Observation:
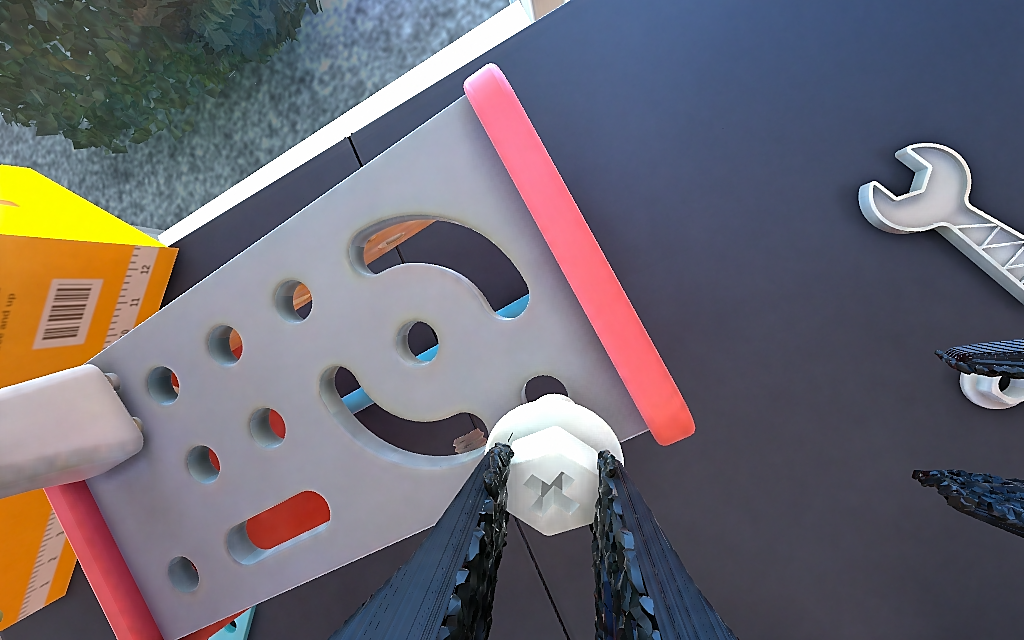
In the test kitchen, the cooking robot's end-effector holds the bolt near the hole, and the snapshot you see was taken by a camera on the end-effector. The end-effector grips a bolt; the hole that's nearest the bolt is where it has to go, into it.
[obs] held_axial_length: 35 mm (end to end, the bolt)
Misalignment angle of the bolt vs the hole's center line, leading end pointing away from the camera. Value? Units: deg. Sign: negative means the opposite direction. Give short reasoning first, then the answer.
If it were straight, the bolt would be seen about 18° from end-on
It's seen about 30° from end-on
Its tail end leans 30 - 18 = 12° away from the camera, so its leading end points towards the camera
=> -12
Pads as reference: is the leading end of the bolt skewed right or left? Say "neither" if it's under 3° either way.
neither
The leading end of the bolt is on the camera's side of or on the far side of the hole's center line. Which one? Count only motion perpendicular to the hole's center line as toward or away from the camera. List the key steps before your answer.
Leading end at (555,411), hole at (544,399)
Gap along the axis ≈ 4.6 mm
Pushed straight in, it lands at (556,407)
Its miss has a component of 3.6 px away from the camera
Scale that way ≈ 3.02 px/mm
Offset = 3.6 / 3.02 = 1.2 mm
=> far side
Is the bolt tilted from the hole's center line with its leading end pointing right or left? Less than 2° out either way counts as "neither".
left
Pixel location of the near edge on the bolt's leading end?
(562,393)
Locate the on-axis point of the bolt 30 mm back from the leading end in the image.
(553,477)
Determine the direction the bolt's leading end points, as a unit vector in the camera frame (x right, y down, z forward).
[0.13, -0.28, 0.95]
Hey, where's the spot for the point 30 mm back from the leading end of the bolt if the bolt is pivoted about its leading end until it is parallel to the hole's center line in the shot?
(545,450)
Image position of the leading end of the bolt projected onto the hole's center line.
(542,403)
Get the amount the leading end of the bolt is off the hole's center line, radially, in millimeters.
4.8 mm
